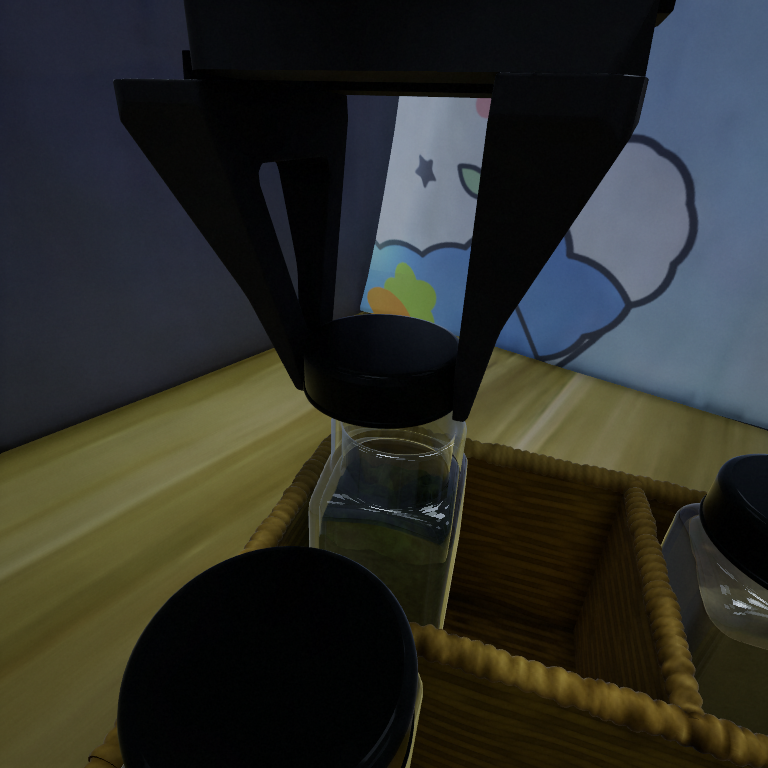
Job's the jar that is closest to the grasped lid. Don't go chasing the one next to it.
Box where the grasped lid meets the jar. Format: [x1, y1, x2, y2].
[230, 340, 500, 610]
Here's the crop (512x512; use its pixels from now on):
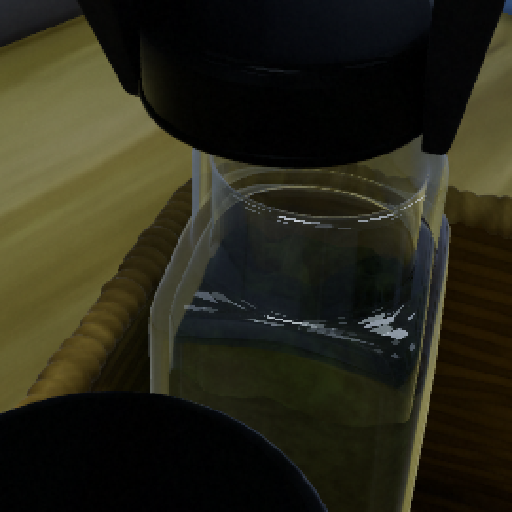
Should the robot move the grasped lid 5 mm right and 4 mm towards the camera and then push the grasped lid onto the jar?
Yes. It's already straight, so go ahead.
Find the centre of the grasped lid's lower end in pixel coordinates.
[290, 86]
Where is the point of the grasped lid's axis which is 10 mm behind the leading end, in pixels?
[292, 24]
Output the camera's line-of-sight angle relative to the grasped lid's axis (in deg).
61
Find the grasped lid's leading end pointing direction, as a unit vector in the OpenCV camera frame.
[-0.04, 0.88, 0.48]
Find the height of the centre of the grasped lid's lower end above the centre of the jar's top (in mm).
8
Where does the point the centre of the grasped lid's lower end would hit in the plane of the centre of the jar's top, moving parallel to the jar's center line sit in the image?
[286, 131]
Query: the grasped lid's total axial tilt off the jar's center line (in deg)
2
